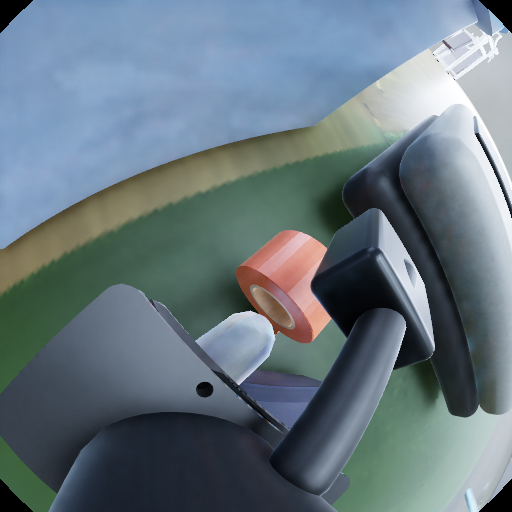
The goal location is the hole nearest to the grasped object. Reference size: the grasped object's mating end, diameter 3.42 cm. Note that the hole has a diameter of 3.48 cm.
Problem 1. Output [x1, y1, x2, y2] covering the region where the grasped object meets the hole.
[190, 250, 330, 390]
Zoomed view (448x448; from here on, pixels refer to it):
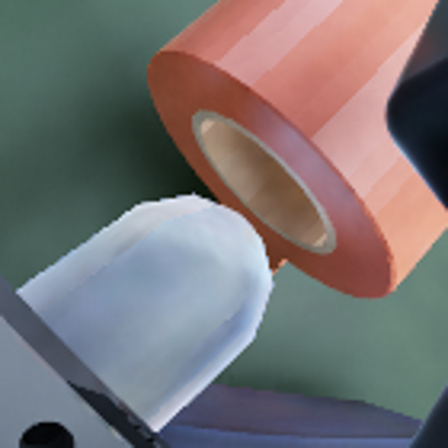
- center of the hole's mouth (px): (261, 184)
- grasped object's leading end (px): (245, 228)
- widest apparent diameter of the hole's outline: 171 px
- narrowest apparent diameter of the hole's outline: 51 px
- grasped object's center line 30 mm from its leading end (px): (128, 326)
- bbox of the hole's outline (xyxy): [200, 120, 326, 245]
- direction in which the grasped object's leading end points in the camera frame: [0.75, -0.55, 0.37]
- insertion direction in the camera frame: [0.70, -0.59, 0.39]
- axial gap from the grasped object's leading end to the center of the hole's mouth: 9.5 mm
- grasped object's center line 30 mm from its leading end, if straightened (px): (135, 334)
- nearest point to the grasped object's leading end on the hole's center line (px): (228, 216)
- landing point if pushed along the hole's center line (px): (278, 196)
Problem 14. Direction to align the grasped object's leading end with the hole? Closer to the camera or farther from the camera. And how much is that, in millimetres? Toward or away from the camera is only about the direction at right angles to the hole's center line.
farther, 2.5 mm
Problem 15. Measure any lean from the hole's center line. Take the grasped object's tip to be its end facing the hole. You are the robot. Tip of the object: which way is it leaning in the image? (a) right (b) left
a
